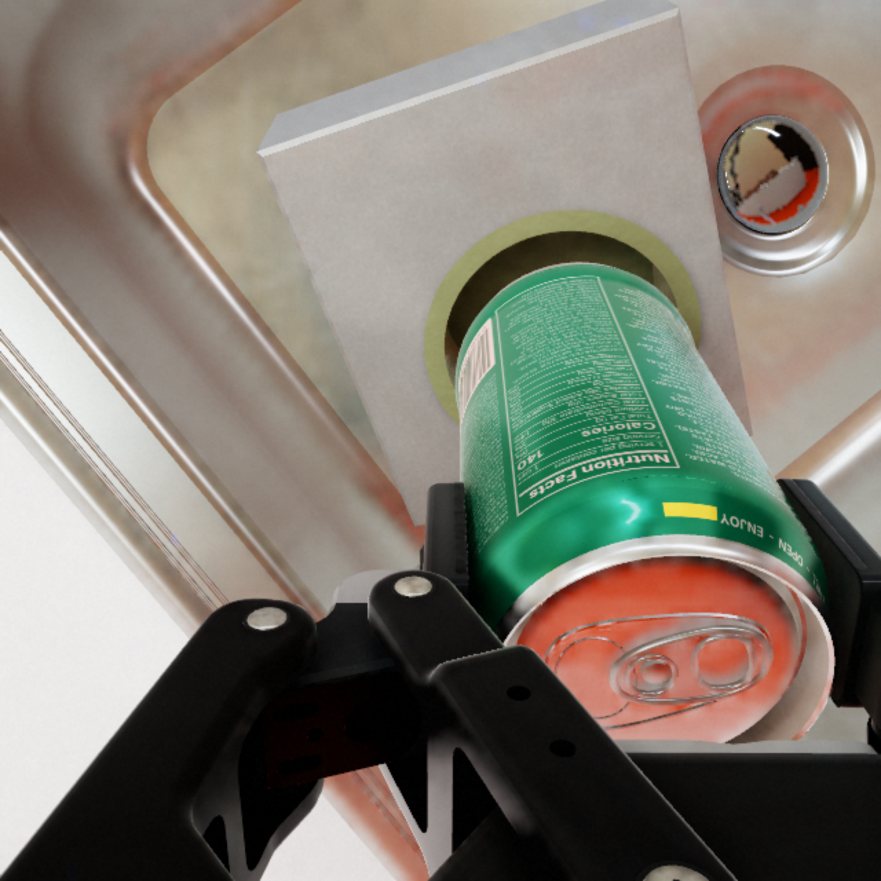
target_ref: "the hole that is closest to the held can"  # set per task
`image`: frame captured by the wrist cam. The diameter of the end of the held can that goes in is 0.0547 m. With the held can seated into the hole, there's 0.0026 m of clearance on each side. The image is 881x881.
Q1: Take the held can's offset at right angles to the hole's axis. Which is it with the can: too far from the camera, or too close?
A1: Too close to the camera, 4 mm.

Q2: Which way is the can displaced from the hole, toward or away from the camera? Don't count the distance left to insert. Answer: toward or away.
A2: toward

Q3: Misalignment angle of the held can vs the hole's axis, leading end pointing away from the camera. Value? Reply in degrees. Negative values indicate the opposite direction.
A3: 1

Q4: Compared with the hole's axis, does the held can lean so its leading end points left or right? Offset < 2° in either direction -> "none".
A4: none

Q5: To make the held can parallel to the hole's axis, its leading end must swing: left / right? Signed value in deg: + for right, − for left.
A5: -1

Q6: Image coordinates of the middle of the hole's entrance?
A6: (562, 344)

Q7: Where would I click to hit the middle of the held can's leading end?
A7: (570, 364)

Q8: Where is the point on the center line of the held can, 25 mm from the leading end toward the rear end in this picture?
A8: (585, 418)

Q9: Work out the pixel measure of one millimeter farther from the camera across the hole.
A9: 3.5

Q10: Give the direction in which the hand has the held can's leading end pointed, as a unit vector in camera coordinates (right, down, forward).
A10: [0.00, -0.52, 0.85]

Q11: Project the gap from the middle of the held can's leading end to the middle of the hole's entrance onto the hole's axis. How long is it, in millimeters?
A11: 19 mm

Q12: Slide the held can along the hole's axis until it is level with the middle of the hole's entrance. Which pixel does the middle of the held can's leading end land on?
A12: (560, 330)

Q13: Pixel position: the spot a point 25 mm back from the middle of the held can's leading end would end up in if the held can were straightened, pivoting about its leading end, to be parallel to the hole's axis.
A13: (586, 418)

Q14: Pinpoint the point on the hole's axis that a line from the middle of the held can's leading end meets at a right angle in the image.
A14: (572, 380)
